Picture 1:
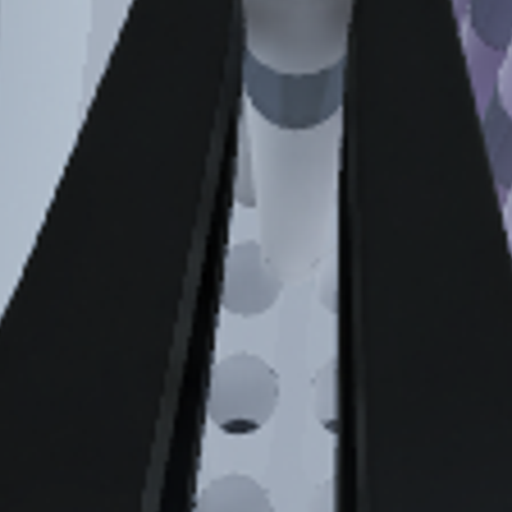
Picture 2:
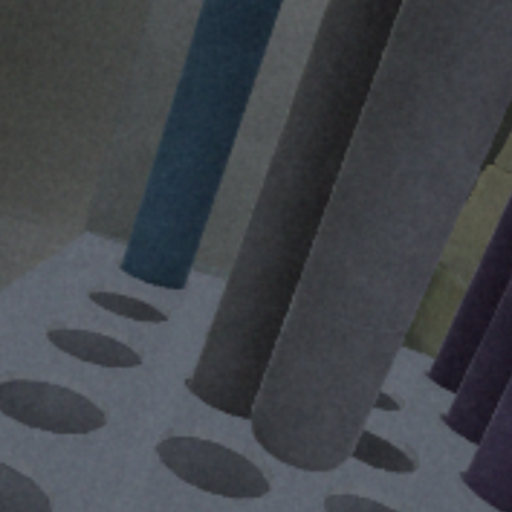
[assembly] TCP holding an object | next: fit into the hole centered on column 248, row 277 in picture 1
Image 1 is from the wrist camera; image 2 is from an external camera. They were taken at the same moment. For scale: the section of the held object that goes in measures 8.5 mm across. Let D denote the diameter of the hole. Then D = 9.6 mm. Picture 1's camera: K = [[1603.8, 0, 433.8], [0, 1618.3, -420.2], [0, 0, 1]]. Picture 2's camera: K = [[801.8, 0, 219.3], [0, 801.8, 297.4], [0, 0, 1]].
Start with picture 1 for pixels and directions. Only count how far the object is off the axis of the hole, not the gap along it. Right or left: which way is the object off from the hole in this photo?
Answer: It's off to the right.
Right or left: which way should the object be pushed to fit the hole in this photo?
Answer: It should be pushed to the left.
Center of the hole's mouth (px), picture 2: (215, 460)
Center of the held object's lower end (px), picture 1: (292, 251)
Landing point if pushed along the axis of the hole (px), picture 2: (286, 468)
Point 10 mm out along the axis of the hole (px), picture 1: (248, 256)
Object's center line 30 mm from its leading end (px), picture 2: (448, 72)
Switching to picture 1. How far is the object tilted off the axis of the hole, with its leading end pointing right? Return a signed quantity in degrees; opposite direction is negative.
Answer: 1
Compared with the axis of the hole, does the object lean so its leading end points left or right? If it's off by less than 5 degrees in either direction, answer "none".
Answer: none
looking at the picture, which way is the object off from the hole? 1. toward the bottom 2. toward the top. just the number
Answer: 2
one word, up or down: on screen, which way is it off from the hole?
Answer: up
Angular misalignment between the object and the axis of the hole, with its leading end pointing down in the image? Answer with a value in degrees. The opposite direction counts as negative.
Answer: -8
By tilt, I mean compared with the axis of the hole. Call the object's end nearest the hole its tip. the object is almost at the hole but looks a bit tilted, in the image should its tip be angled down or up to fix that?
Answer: its tip should be angled down.
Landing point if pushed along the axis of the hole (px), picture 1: (292, 256)
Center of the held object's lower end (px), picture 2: (296, 443)
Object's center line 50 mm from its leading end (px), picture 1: (295, 182)
